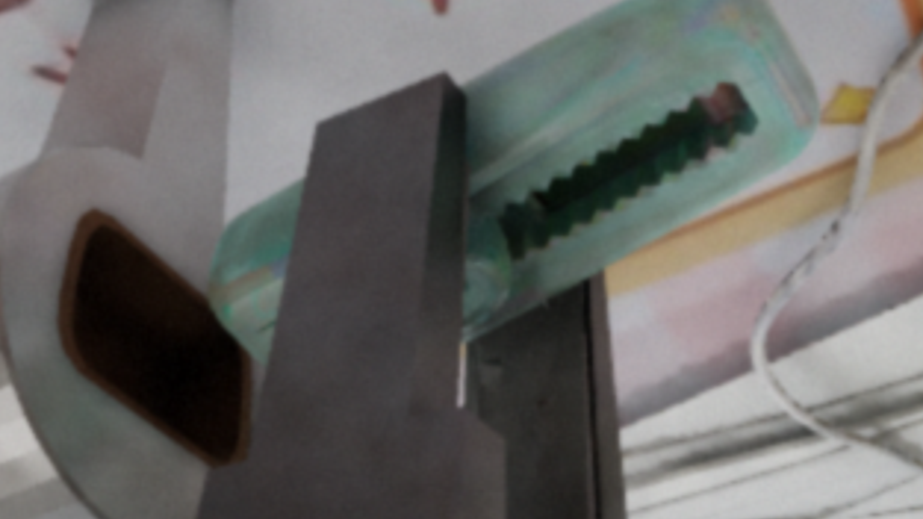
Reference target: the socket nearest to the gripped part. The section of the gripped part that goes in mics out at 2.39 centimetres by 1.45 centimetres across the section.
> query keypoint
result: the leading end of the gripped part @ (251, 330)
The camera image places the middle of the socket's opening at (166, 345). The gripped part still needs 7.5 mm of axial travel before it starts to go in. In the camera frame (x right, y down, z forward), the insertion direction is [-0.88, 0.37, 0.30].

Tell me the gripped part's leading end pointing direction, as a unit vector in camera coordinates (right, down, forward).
[-0.84, 0.45, 0.32]

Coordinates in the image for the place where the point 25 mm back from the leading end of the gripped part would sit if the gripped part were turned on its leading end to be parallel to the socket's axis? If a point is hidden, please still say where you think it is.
(433, 254)

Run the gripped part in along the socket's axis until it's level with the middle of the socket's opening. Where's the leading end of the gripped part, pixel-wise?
(200, 351)

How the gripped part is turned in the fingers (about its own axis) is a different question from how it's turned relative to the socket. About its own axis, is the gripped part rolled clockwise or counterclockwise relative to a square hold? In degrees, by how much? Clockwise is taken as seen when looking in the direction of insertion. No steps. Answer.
12° clockwise

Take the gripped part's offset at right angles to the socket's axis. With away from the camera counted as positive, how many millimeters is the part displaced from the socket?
6.4 mm

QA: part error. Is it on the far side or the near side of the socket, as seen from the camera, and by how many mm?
Far side, 6.4 mm

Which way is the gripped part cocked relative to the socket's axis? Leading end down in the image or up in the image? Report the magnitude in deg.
5° down

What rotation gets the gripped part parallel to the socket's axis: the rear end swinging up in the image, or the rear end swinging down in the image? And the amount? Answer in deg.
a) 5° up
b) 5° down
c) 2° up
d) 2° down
b

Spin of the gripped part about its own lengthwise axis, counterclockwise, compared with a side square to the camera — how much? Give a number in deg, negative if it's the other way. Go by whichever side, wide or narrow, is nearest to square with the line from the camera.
+33

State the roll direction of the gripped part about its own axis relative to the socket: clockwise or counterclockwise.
Clockwise

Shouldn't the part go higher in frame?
Yes

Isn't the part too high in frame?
No
